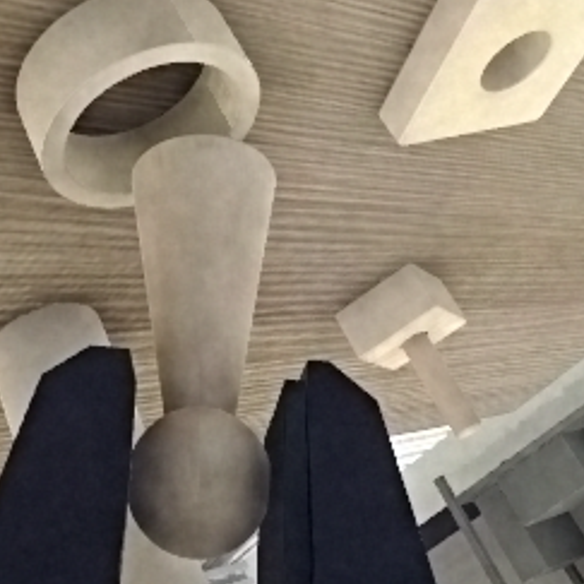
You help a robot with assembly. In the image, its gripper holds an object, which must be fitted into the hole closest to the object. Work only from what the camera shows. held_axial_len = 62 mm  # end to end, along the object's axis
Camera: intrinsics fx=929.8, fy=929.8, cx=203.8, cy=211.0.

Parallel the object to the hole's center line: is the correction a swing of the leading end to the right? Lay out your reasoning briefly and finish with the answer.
Leading end at x=203, y=180
50 mm back along its center line: x=199, y=466
If it were straight, that would be at x=342, y=444
The difference has a component of 135.5 px to the left
At about 7.21 px/mm, that's 135.5 / 7.21 = 18.8 mm
Its rear end leans asin(18.8 / 50) = 22° that way, so its leading end points to the right
Final answer: no

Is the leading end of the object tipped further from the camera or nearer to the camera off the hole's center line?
further

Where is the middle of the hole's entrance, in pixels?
x=155, y=133

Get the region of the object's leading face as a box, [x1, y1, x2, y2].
[131, 132, 275, 222]

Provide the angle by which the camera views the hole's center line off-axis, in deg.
53

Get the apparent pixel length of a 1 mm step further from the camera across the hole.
3.4

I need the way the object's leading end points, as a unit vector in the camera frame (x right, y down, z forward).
[0.01, -0.80, 0.60]

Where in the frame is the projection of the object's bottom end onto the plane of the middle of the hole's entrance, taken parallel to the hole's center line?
x=174, y=125
